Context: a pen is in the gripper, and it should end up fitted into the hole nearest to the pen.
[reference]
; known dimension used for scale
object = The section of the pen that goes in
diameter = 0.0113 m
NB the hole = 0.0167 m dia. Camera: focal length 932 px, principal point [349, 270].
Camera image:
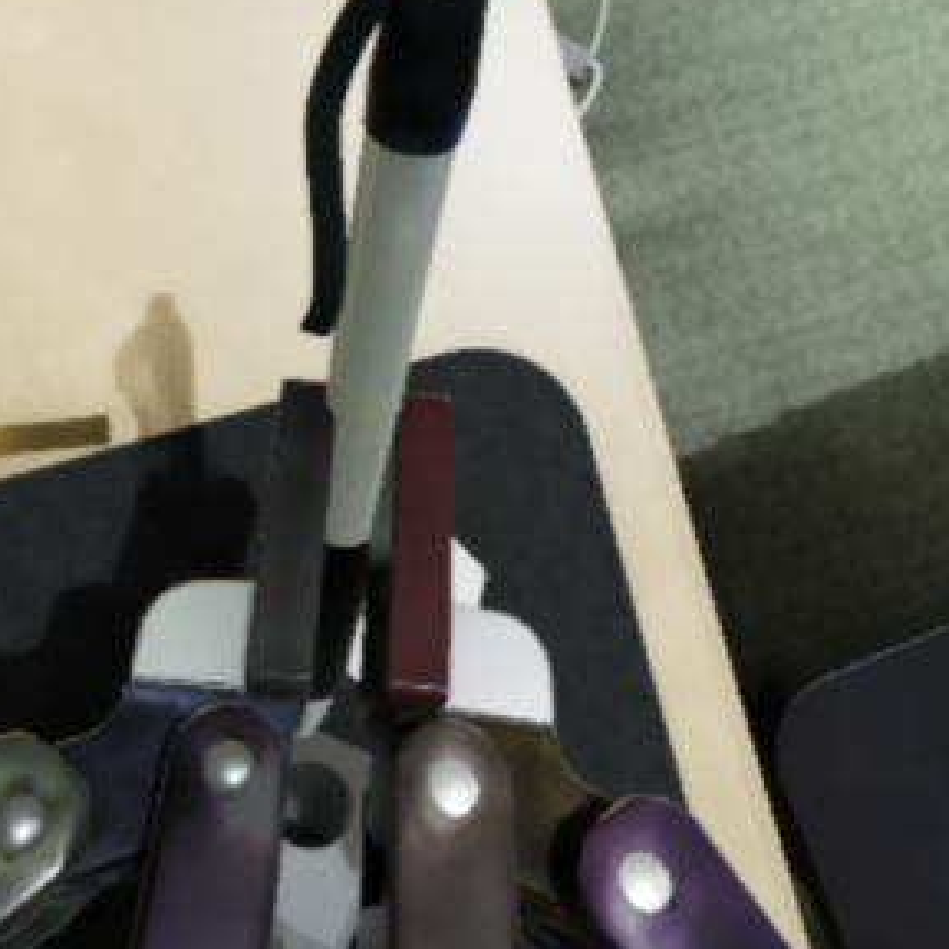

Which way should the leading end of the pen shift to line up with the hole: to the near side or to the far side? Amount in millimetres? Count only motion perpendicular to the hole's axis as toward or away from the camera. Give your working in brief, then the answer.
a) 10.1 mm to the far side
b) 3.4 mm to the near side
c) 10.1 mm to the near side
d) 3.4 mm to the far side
Leading end at [302, 726], hole at [310, 803]
Gap along the axis ≈ 27.4 mm
Pushed straight in, it lands at [285, 816]
Its miss has a component of 17.7 px to the near side
Scale that way ≈ 5.21 px/mm
Offset = 17.7 / 5.21 = 3.4 mm
=> d
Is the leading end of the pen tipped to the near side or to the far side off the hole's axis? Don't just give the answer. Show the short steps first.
Leading end at [302, 726]
50 mm back along its center line: [337, 542]
If it were straight, that would be at [342, 518]
The difference has a component of 23.1 px to the near side
At about 4.99 px/mm, that's 23.1 / 4.99 = 4.6 mm
Its tail end leans asin(4.6 / 50) = 5° that way, so its leading end points to the far side
=> far side
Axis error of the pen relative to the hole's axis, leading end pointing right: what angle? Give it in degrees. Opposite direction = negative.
0
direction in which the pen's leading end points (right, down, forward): [-0.13, 0.81, 0.57]
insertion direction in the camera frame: [-0.14, 0.86, 0.49]
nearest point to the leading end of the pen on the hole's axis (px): [328, 714]
